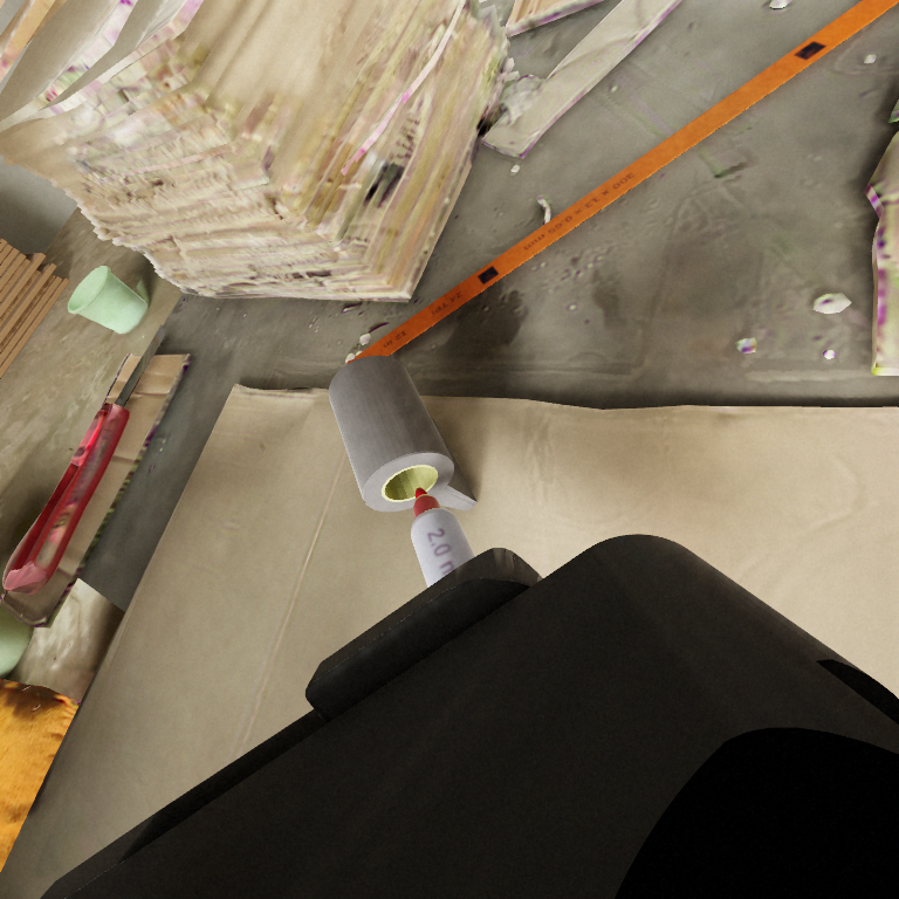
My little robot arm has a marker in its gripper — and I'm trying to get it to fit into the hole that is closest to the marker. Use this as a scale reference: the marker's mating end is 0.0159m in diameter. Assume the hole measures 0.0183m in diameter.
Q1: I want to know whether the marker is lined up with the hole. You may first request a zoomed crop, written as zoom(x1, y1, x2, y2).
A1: zoom(320, 400, 530, 610)
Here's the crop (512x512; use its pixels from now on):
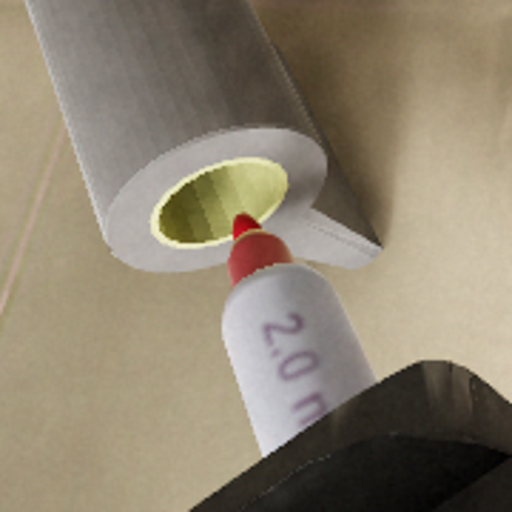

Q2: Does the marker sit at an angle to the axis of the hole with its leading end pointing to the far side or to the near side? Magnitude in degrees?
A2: far side, 15°

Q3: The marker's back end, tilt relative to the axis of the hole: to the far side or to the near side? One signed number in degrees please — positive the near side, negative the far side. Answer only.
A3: 15

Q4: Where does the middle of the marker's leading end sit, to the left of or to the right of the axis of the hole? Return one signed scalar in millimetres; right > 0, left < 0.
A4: 2.0

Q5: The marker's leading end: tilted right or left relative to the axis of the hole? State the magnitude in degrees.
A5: right, 1°

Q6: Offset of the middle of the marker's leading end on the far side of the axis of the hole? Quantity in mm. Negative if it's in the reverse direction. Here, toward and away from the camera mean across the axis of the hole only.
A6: 4.8

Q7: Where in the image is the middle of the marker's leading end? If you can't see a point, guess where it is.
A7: [241, 217]

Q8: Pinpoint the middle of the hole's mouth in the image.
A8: [220, 204]

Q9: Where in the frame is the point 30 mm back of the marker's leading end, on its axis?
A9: [305, 376]

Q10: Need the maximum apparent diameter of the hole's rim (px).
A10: 131 px

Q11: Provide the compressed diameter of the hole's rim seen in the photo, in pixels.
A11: 67 px

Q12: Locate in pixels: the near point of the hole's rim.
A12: [206, 171]

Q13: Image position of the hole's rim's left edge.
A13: [159, 231]

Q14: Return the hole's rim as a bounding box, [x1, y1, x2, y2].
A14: [158, 163, 280, 243]

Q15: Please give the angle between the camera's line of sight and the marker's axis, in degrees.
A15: 45°

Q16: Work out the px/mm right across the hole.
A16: 7.1

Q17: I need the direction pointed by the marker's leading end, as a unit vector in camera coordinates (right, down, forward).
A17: [-0.32, -0.59, 0.74]

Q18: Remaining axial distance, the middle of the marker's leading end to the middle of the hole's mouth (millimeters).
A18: 0.3 mm

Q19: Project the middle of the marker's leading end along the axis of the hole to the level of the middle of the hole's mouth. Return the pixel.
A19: [240, 215]
